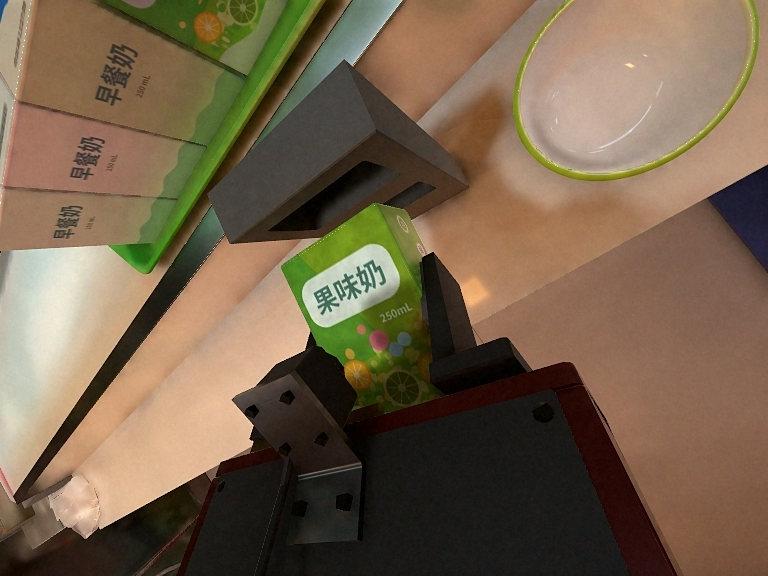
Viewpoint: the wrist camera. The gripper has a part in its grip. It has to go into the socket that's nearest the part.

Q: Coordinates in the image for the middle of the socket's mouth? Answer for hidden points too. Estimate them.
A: [335, 202]
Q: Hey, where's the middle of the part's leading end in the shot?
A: [343, 236]
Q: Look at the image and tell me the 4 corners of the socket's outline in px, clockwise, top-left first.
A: [265, 232], [364, 159], [402, 173], [317, 230]
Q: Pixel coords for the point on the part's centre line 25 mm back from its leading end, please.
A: [363, 276]
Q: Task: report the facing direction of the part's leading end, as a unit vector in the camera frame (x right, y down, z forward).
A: [-0.44, -0.90, 0.03]
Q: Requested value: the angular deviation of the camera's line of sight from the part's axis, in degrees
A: 76
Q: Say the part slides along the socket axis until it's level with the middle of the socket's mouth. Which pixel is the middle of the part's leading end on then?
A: [330, 207]
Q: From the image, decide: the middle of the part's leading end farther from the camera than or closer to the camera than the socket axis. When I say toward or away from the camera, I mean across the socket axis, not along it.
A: Farther
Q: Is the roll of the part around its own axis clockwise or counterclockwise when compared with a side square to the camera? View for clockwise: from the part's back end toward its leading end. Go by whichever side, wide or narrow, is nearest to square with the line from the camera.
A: Counterclockwise
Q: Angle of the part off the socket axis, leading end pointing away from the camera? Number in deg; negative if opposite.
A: 2
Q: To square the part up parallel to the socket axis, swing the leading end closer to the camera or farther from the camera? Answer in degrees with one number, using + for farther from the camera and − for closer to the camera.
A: -2
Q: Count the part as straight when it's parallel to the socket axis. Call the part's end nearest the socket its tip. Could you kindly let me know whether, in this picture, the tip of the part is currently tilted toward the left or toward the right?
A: The tip is tilted toward the left.
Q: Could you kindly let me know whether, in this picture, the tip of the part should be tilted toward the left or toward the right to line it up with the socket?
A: The tip should be tilted toward the right.
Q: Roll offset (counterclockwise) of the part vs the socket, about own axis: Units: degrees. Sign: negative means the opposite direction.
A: -3
